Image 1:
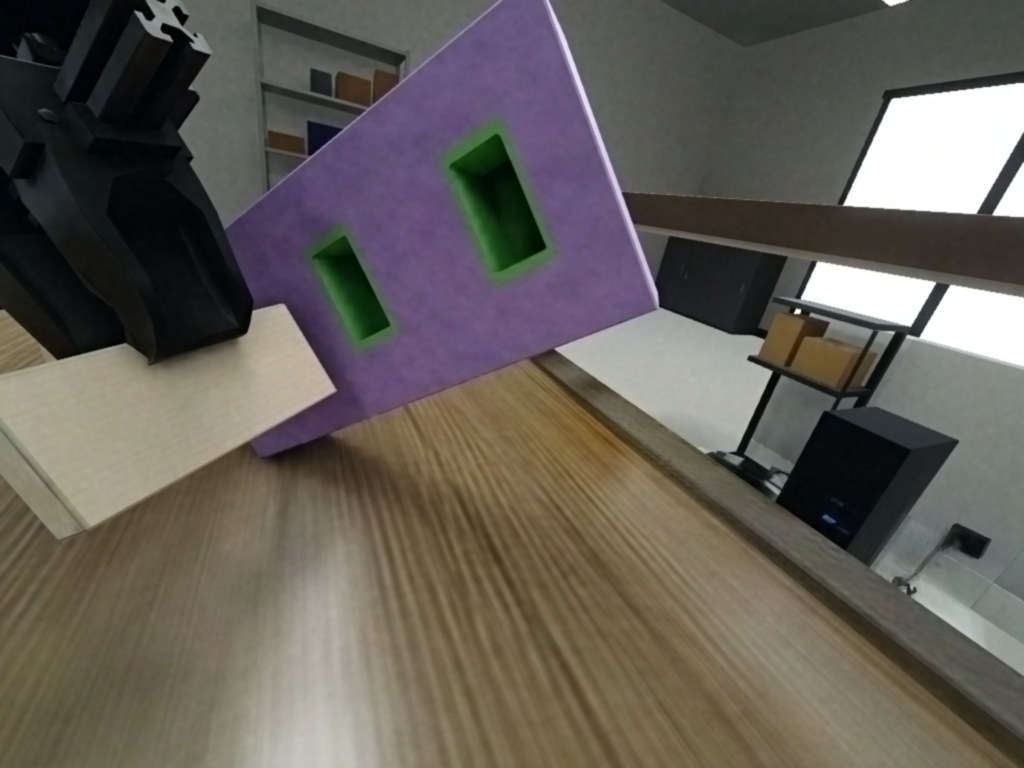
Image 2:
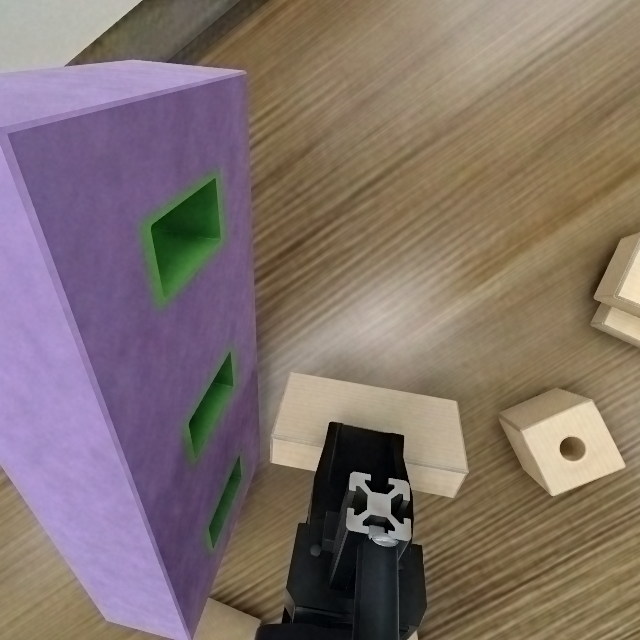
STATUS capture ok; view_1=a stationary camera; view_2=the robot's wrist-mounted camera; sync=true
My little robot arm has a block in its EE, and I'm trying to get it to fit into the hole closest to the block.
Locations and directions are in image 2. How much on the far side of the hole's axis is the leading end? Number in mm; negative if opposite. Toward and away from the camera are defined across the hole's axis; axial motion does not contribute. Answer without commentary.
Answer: 19.1
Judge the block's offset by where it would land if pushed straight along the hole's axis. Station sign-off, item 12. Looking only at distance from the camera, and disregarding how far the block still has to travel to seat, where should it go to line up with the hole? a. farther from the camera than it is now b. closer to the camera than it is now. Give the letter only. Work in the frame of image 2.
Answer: b
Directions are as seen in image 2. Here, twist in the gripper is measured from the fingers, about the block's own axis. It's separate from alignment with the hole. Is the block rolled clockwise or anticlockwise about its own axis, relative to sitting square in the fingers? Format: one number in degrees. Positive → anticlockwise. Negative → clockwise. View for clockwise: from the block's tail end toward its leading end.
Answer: -2.3
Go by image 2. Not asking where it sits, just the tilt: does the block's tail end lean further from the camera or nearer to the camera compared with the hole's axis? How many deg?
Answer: Further, 3.6 deg
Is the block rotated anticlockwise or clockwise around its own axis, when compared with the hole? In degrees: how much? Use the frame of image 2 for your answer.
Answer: Anticlockwise, 0.5 deg
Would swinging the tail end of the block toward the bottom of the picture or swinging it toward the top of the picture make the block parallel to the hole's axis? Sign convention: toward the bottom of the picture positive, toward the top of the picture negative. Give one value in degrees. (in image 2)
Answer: 0.8
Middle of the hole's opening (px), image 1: (350, 291)
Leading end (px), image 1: (297, 356)
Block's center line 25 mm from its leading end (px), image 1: (217, 388)
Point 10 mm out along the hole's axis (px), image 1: (327, 295)
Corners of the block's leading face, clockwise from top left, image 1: (255, 321), (285, 301), (338, 390), (307, 404)
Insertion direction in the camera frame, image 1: [0.32, -0.32, 0.89]
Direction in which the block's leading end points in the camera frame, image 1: [0.33, -0.38, 0.86]
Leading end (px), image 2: (279, 415)
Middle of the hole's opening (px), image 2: (214, 402)
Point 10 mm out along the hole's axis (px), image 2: (245, 408)
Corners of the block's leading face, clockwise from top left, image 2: (289, 370), (287, 398), (268, 464), (270, 435)
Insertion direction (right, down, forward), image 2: [-0.98, -0.17, 0.12]
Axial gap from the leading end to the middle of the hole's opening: 17.4 mm
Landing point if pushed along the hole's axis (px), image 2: (231, 405)
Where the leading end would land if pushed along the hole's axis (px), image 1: (337, 342)
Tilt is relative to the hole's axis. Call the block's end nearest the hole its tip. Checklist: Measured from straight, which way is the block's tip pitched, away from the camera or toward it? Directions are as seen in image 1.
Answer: The tip is pitched 1.7° toward the camera.
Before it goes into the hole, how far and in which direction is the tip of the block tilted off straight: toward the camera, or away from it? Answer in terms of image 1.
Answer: 1.7° toward the camera
